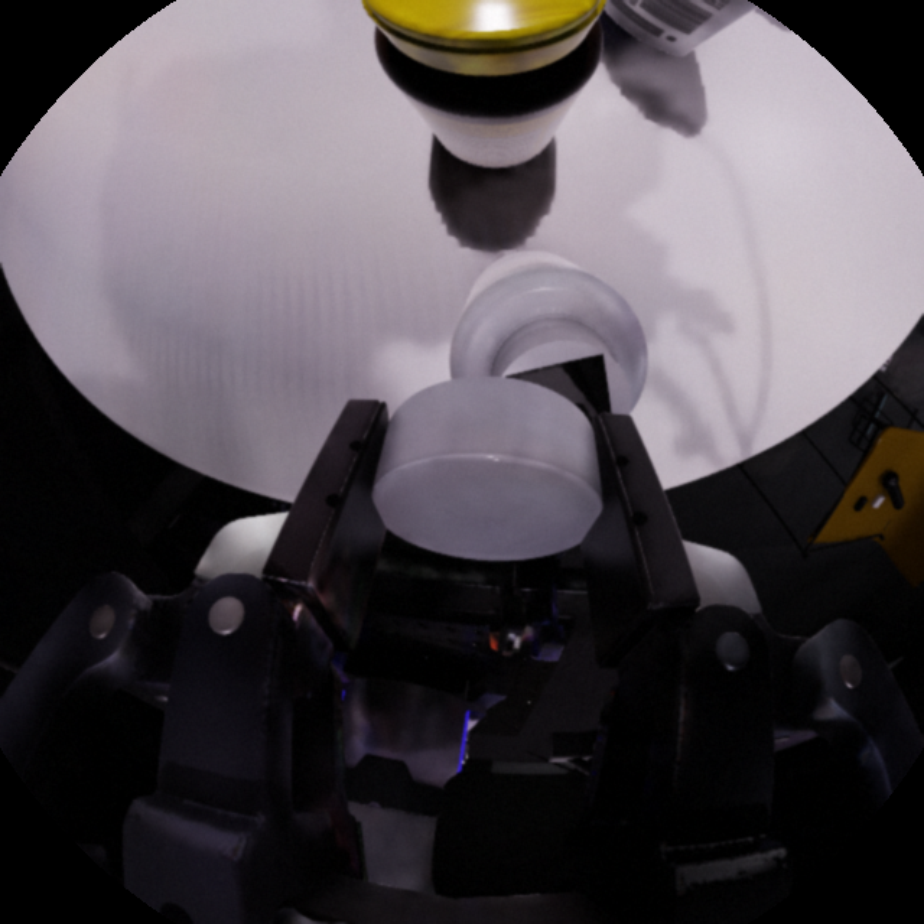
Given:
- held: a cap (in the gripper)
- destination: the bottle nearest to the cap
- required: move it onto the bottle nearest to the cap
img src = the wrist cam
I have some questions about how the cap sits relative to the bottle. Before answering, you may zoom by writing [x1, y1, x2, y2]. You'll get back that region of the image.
[280, 240, 680, 640]
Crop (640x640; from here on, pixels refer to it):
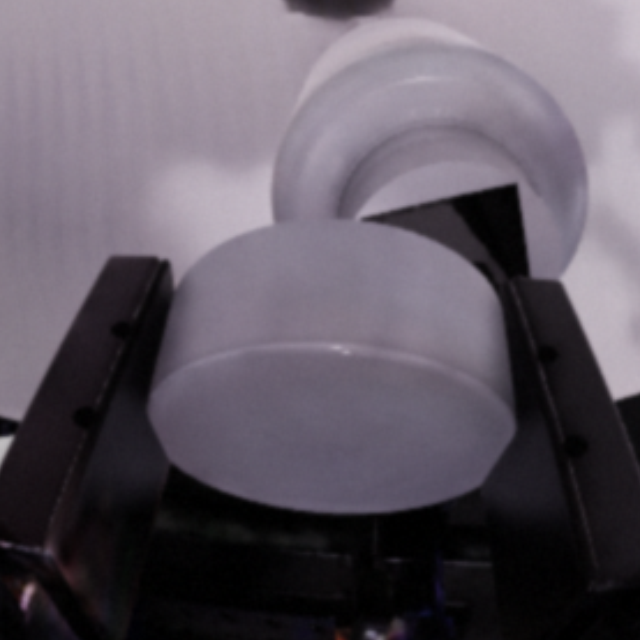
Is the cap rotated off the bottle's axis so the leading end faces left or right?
Right
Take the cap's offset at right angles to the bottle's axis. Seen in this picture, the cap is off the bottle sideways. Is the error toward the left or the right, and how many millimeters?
Toward the left, 15.8 mm
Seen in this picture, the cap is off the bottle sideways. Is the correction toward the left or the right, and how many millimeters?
Toward the right, 15.8 mm
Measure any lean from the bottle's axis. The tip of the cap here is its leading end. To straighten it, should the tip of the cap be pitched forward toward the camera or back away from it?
The tip should be pitched back away from the camera.
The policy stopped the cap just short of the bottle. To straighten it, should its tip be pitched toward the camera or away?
Its tip should be pitched away from the camera.
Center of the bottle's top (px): [453, 269]
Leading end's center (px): [336, 341]
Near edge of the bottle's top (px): [444, 161]
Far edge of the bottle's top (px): [458, 361]
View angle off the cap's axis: 55°
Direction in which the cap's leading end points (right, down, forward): [0.09, -0.83, 0.55]
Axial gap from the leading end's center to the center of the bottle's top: 14.5 mm
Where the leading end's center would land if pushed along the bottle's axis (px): [339, 282]
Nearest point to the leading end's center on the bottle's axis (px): [470, 328]
